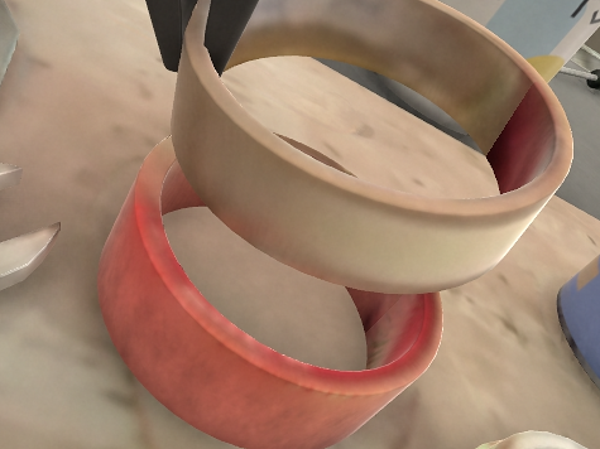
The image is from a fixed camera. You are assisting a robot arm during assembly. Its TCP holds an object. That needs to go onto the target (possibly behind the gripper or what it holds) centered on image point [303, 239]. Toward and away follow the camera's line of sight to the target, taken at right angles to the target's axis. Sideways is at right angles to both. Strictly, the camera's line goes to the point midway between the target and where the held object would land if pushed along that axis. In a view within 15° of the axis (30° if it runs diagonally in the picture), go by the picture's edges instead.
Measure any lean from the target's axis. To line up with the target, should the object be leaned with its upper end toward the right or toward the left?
Its upper end should be leaned toward the right.
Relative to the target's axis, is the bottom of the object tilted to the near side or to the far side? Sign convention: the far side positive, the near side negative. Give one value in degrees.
10
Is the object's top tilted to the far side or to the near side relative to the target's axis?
near side
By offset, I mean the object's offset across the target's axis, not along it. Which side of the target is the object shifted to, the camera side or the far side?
The far side, 17.8 mm.
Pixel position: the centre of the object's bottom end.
[351, 150]
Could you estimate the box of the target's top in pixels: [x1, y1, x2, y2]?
[135, 122, 445, 395]
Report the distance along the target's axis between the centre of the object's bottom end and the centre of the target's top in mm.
16.2 mm
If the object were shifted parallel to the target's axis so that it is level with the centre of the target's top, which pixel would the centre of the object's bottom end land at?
[317, 197]
